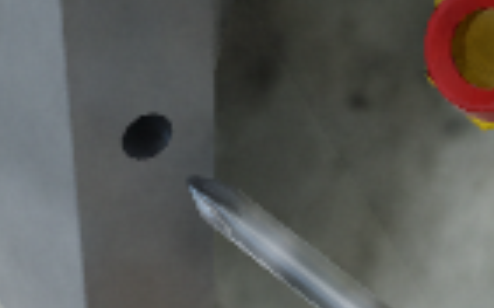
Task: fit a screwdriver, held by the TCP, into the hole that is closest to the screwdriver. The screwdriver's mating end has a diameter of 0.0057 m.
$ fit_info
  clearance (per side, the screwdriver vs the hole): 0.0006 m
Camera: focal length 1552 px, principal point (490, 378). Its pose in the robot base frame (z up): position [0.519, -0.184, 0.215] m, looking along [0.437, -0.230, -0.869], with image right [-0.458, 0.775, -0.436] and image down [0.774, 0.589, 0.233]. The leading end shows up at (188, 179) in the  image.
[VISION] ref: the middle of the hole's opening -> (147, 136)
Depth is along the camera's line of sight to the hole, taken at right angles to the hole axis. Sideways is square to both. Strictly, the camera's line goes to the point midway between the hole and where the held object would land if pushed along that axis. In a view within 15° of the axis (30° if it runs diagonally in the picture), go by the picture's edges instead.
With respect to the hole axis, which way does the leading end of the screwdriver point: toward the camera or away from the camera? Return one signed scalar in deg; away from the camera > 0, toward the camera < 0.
-8
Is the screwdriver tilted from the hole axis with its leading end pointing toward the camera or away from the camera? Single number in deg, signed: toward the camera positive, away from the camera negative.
8
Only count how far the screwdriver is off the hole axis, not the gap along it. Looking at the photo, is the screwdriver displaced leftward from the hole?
No
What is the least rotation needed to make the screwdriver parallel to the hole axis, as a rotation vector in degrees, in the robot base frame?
[13, 1, -4]
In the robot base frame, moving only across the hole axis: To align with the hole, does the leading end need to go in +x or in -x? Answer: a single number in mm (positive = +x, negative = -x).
-4
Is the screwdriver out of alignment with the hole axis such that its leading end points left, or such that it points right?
Left
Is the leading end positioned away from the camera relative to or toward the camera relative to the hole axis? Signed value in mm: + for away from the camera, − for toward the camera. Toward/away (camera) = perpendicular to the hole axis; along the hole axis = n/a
8
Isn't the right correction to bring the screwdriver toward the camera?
Yes
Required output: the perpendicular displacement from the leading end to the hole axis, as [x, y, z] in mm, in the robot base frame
[-3.9, -2.5, 6.2]
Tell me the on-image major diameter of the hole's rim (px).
55 px
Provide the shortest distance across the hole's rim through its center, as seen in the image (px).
41 px
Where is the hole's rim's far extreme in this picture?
(160, 152)
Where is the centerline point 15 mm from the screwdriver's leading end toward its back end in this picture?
(265, 239)
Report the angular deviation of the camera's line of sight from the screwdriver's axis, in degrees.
54°
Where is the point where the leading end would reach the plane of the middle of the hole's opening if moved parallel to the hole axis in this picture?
(179, 167)
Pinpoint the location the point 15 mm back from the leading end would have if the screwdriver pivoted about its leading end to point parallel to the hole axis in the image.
(242, 246)
